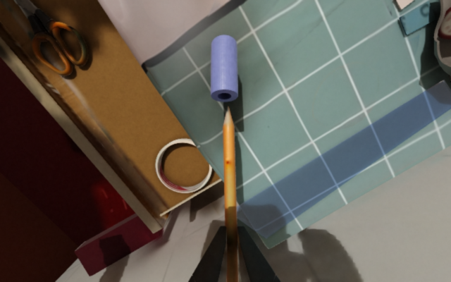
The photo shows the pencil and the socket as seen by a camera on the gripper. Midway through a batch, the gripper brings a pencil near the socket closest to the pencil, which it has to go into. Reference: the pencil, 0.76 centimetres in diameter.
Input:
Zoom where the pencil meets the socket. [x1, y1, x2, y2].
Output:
[200, 70, 300, 170]
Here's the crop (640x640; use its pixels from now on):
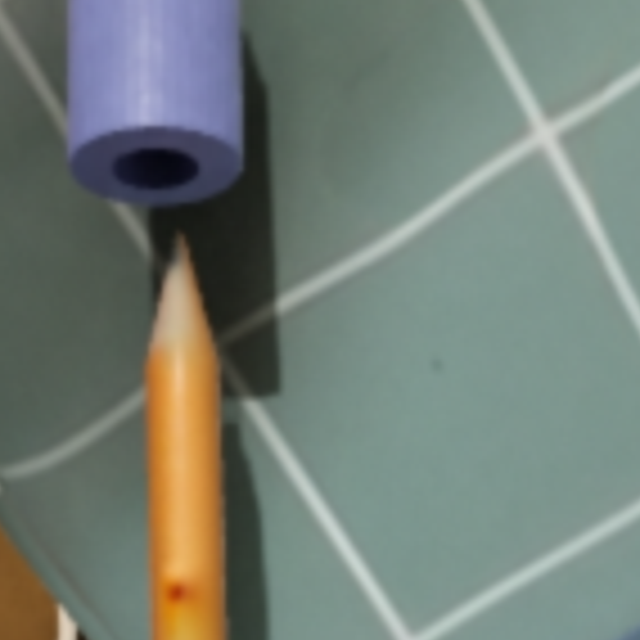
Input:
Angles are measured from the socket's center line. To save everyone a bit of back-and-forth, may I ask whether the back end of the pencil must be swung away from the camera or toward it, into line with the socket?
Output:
Toward
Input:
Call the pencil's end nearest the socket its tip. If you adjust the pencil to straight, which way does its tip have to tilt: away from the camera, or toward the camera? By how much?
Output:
Away from the camera, 4 degrees
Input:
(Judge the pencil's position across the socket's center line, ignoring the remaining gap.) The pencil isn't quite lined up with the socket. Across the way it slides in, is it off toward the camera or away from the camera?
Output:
away
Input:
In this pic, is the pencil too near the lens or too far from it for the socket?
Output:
Too far
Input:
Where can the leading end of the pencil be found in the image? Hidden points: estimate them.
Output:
(178, 231)
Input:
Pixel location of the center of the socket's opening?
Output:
(155, 169)
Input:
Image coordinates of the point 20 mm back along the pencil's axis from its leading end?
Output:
(183, 419)
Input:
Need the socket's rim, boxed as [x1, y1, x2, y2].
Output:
[111, 148, 199, 188]
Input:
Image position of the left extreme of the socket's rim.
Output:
(110, 170)
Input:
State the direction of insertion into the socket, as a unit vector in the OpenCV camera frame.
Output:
[-0.01, -0.99, 0.15]
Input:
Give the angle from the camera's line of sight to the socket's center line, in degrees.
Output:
64
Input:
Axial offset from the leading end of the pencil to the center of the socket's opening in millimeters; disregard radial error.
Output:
4.0 mm
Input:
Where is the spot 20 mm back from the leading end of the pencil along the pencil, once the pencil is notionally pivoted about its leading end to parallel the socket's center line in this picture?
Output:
(180, 417)
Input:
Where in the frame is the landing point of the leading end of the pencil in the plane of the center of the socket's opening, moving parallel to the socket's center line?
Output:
(178, 195)
